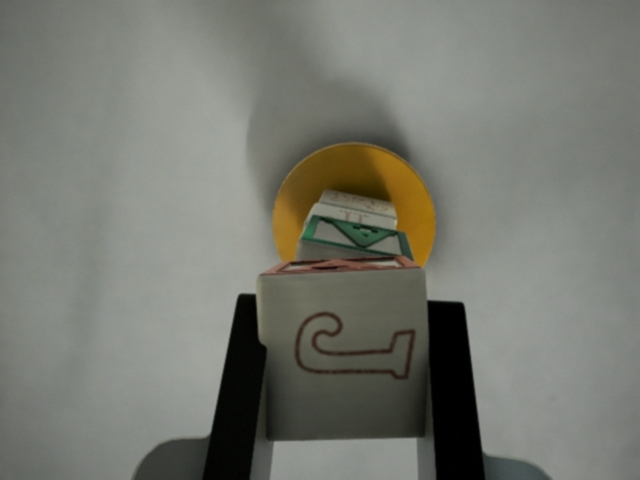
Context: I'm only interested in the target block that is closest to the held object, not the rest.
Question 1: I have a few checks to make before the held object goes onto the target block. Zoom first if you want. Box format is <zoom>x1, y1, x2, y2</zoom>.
<zoom>150, 120, 500, 470</zoom>
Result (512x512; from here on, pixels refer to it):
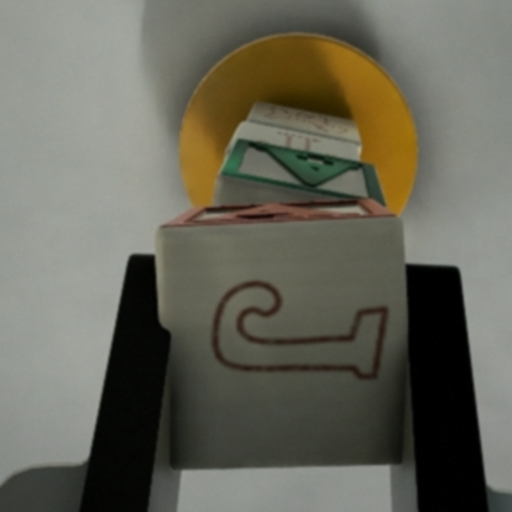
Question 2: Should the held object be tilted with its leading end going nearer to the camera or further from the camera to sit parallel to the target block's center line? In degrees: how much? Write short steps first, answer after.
If it were straight, the held object would be seen about 25° from end-on
It's seen about 12° from end-on
Its rear end leans 25 - 12 = 13° nearer to the camera, so its leading end points further from the camera
So: Nearer, 13°
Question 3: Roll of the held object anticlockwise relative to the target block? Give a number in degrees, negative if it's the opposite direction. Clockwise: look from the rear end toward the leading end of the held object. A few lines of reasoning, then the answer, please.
Across its leading end, its midline runs from x=193, y=299 to x=380, y=291
Matched to the target block, that would run from x=195, y=276 to x=378, y=314
So it's rolled about 14° anticlockwise
So: 14
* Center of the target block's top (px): x=286, y=271
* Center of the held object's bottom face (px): x=286, y=295
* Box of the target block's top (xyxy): [188, 172, 391, 365]
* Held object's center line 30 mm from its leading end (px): x=283, y=346
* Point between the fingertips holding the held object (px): x=291, y=292
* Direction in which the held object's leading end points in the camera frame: [0.06, -0.04, 1.00]
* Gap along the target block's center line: 10.5 mm
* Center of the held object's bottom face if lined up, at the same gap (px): x=283, y=296
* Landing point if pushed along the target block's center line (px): x=288, y=270
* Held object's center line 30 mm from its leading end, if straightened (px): x=275, y=399
